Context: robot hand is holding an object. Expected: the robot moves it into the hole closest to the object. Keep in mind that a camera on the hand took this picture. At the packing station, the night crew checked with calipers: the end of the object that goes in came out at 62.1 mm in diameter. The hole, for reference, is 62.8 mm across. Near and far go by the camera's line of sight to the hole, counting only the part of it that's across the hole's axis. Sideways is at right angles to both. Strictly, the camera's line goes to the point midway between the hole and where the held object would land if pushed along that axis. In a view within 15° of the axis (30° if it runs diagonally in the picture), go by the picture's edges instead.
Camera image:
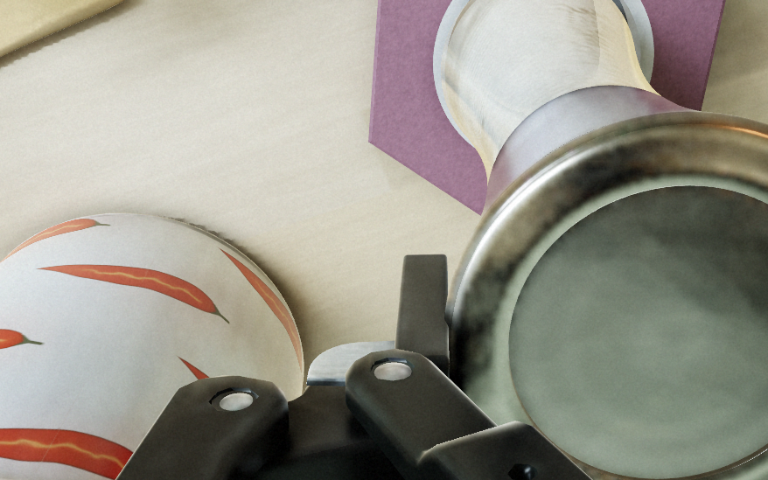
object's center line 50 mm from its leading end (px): x=556, y=108
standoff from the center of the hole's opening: 0.39 cm

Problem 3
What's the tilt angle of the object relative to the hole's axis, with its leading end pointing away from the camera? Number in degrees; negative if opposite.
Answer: 3

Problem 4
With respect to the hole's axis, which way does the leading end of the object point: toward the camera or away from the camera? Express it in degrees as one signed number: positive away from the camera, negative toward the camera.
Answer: 3
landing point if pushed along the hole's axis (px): x=536, y=67
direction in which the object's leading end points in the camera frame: [0.00, -0.40, 0.92]
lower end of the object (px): x=537, y=70
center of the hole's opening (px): x=543, y=63
